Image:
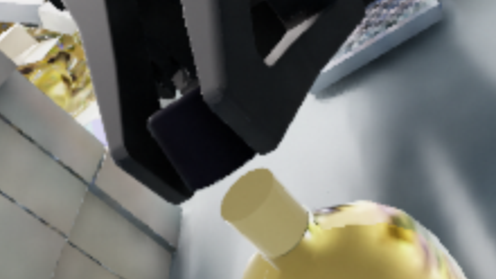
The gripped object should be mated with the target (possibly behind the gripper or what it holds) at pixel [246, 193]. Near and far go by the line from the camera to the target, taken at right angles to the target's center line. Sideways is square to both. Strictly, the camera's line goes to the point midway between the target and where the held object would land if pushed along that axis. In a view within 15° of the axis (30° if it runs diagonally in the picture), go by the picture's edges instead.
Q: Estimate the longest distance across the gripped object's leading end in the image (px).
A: 92

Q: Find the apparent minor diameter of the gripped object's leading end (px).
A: 12

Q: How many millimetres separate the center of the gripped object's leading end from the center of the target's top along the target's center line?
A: 6.7 mm

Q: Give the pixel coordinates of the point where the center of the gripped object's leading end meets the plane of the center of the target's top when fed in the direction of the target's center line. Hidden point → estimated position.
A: (254, 191)

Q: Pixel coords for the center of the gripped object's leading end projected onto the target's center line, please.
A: (223, 170)

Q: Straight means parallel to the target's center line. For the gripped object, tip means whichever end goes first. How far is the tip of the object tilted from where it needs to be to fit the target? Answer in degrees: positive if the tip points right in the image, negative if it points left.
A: -11°

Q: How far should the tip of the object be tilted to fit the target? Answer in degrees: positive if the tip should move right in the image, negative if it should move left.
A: +11°

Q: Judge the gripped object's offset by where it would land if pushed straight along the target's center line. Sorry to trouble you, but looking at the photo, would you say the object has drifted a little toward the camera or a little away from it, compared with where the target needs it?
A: toward

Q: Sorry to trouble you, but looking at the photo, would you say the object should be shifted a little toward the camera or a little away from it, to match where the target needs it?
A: away

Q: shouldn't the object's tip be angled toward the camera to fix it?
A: no

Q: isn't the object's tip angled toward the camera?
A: yes

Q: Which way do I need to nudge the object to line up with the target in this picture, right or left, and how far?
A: Left, 1.2 mm
